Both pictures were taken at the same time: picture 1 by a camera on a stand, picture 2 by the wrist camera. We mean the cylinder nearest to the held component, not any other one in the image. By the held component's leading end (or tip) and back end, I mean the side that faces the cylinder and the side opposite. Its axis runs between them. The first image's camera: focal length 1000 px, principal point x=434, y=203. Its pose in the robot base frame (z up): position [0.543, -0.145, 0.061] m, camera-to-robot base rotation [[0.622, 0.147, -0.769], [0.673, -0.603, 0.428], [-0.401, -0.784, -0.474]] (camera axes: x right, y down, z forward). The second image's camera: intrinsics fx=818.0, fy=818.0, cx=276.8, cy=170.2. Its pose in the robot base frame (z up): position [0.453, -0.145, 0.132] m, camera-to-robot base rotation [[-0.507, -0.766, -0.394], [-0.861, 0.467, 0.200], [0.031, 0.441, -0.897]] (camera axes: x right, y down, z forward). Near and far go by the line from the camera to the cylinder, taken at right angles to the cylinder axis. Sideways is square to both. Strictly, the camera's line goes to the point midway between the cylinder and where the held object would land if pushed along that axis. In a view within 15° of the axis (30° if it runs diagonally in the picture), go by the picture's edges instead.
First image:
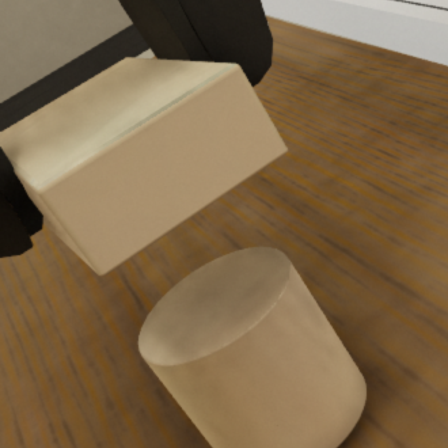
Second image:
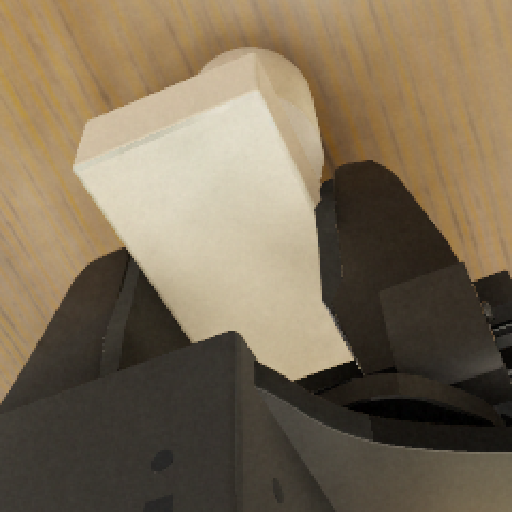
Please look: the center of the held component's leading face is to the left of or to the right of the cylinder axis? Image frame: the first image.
right
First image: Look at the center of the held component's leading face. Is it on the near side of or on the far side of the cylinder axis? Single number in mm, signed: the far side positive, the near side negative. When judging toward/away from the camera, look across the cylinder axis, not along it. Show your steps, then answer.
The first image: leading end at x=142, y=184, cylinder at x=213, y=301
The second image: leading end at x=248, y=227, cylinder at x=252, y=161
Let g be the gap along the axis, d the offset away from the first image's camera, and s the offset to the right in the first image
s ≈ 1.3 mm
In the first image it looks 21.8 mm out along the axis: 0.89 g + 0.45 d = 21.8
In the second image it looks 11.7 mm out along the axis: 0.43 g + 0.86 d + 0.26 s = 11.7
Solving: g = 23.8 mm, d = 1.3 mm
Final answer: 1.3
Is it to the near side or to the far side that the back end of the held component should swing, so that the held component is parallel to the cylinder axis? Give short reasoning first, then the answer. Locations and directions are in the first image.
If it were straight, the held component would be seen about 71° from end-on
It's seen about 76° from end-on
Its back end leans 76 - 71 = 5° to the far side, so its leading end points to the near side
Final answer: near side
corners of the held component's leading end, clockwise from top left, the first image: x=28, y=209, x=170, y=120, x=290, y=151, x=101, y=279
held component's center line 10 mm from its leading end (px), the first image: x=107, y=131
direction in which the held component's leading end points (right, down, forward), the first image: [0.43, 0.81, 0.39]
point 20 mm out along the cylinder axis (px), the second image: x=253, y=209
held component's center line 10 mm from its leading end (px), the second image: x=249, y=262
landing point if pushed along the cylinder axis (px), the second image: x=248, y=168
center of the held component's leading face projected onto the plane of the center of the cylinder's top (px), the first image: x=217, y=294
